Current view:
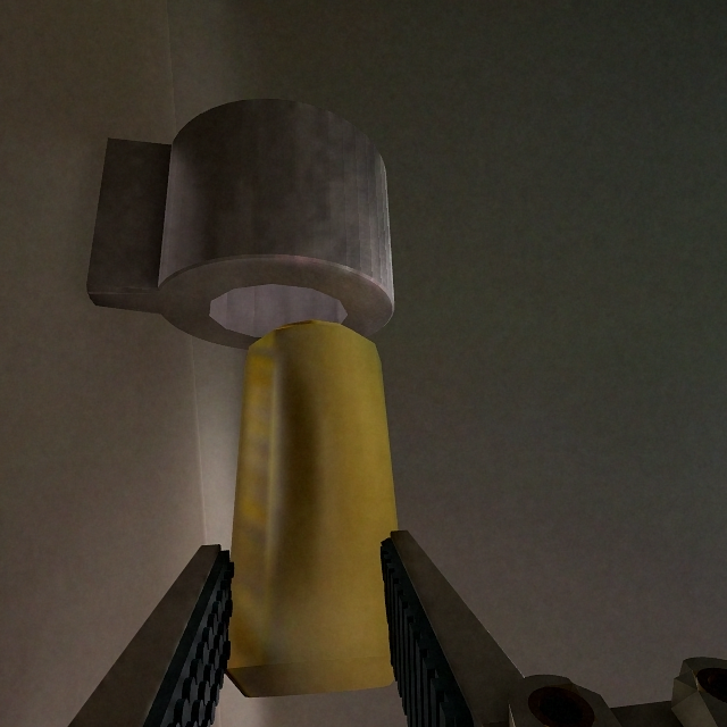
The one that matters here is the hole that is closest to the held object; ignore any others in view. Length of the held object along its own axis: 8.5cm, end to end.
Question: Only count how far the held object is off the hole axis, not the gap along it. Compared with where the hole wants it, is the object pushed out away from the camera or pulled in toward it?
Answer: Pushed out
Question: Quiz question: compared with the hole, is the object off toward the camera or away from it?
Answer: Away from it
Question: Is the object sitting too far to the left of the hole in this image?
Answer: No
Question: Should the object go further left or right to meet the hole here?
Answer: left
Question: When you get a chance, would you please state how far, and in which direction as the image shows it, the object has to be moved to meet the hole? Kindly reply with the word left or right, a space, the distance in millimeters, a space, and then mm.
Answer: left 10 mm
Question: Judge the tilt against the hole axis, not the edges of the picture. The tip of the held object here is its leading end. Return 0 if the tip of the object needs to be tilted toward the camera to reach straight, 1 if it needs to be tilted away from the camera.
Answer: 0
